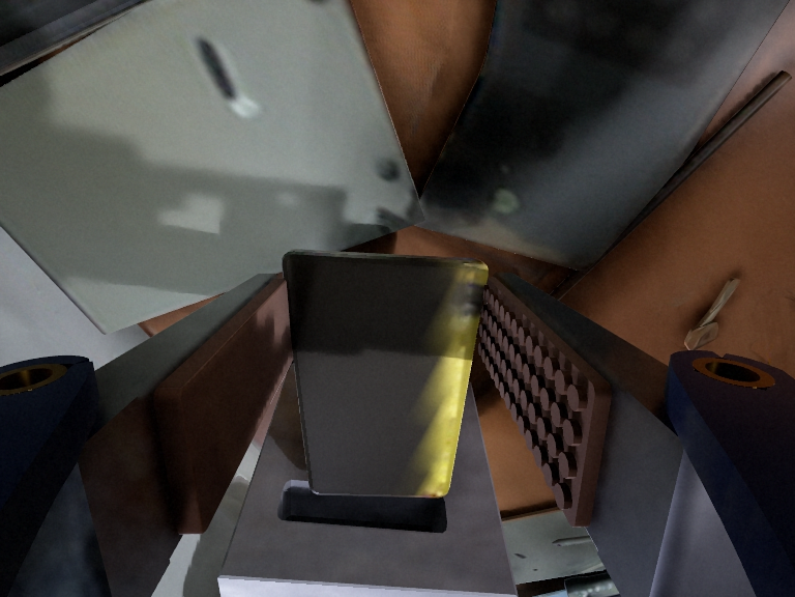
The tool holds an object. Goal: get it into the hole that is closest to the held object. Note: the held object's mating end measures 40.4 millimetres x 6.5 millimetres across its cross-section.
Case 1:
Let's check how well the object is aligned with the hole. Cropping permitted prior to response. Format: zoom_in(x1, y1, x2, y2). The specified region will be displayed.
zoom_in(230, 167, 660, 597)
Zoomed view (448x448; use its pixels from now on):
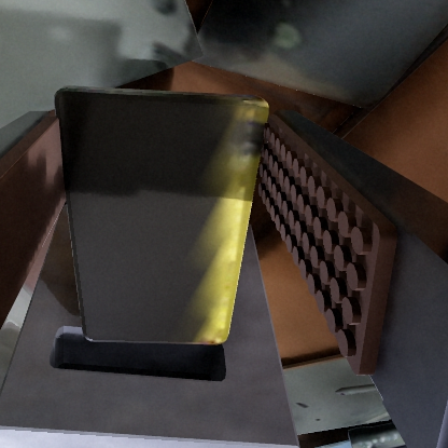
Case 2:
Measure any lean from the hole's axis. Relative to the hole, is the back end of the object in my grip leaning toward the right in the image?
No
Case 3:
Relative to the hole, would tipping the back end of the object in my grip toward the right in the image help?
Yes
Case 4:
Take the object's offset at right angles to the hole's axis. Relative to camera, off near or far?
Far
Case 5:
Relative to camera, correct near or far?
Near
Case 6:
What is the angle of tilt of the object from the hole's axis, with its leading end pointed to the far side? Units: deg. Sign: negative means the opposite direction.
-14
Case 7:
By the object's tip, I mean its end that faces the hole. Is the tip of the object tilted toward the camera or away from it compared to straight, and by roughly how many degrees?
Toward the camera, 14°
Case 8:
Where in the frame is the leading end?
(155, 337)
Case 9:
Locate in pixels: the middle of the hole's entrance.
(139, 352)
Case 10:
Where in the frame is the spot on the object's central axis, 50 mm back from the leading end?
(161, 160)
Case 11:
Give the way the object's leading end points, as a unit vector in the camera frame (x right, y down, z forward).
[-0.04, 0.96, 0.29]
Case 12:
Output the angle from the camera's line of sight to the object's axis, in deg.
48°
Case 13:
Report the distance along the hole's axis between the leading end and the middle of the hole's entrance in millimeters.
3.2 mm
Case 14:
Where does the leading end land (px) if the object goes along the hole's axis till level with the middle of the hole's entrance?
(154, 344)
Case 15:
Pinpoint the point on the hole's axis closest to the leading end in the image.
(141, 345)
